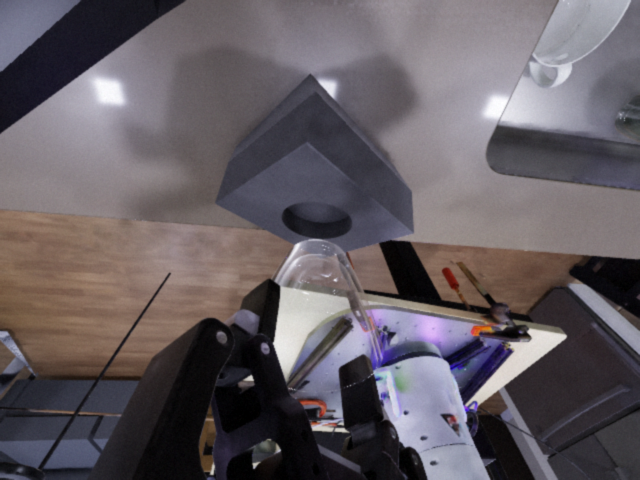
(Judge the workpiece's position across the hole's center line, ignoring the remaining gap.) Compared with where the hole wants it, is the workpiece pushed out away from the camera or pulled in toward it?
Pushed out
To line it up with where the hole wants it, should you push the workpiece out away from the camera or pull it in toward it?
Pull in
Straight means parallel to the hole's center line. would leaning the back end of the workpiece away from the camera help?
yes
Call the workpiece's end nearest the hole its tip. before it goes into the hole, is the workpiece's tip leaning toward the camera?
no
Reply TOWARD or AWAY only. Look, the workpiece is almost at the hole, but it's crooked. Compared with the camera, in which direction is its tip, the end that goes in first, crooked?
AWAY
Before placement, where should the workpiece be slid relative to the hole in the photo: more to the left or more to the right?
It should be slid more to the left.
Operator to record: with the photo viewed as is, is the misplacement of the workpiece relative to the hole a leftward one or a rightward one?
Rightward
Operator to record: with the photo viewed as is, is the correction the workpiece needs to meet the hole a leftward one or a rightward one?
Leftward
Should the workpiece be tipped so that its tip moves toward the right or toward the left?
Its tip should move toward the right.
